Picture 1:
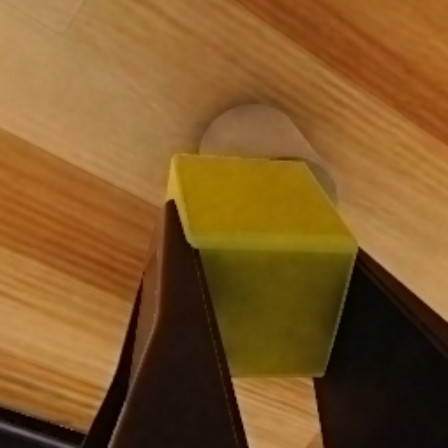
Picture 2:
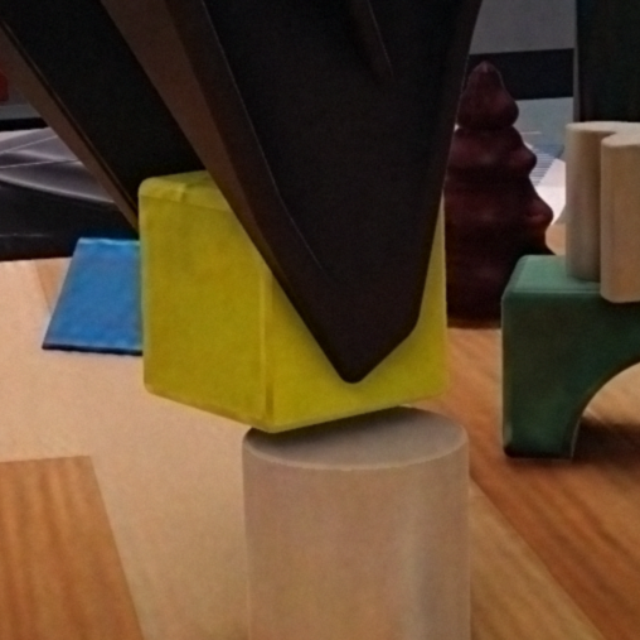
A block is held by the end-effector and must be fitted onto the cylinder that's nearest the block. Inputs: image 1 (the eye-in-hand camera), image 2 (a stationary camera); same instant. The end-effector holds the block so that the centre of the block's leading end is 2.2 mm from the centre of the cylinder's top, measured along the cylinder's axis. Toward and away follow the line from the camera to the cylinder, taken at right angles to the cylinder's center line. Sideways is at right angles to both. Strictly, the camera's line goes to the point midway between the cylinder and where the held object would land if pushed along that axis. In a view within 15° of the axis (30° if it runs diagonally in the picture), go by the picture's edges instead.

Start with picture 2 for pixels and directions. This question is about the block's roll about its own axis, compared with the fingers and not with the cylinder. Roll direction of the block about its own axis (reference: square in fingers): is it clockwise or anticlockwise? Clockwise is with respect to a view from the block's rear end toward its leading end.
Anticlockwise
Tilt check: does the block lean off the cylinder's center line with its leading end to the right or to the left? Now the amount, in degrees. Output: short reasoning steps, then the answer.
Leading end at (294, 395)
10 mm back along its center line: (291, 321)
If it were straight, that would be at (291, 321)
The difference has a component of 0.3 px to the left
At about 7.65 px/mm, that's 0.3 / 7.65 = 0.0 mm
Its rear end leans asin(0.0 / 10) = 0° that way
Final answer: 0 degrees
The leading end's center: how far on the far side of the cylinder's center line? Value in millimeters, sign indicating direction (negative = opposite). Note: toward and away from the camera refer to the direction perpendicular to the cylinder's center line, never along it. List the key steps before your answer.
Picture 2: leading end at (294, 395), cylinder at (354, 431)
Picture 1: leading end at (229, 215), cylinder at (281, 211)
Let g be the gap along the axis, d the offset away from picture 2's camera, and s the offset to the right in picture 2
s ≈ -7.6 mm
In picture 2 it looks 4.9 mm out along the axis: 0.96 g + 0.28 d = 4.9
In picture 1 it looks -4.3 mm out along the axis: 0.61 g - 0.75 d - 0.25 s = -4.3
Solving: g = 2.2 mm, d = 10.0 mm
Final answer: 10.0
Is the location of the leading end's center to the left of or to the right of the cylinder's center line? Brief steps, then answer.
Leading end at (294, 395), cylinder at (354, 431)
Gap along the axis ≈ 2.2 mm
Pushed straight on, it lands at (294, 412)
Its miss has a component of 58.8 px to the left
Scale that way ≈ 7.71 px/mm
Offset = 58.8 / 7.71 = 7.6 mm
Final answer: Left
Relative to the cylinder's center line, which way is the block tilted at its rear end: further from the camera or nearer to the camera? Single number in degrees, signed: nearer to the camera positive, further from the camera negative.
-1
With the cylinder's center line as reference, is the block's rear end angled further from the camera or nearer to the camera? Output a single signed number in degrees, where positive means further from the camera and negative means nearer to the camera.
1
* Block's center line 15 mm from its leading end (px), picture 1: (244, 260)
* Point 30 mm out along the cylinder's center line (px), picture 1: (333, 310)
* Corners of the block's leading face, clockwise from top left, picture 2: (141, 395), (317, 360), (451, 396), (267, 436)
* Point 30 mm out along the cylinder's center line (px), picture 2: (348, 199)
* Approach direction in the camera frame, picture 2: [0.04, 0.96, 0.28]
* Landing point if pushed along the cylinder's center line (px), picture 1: (227, 210)
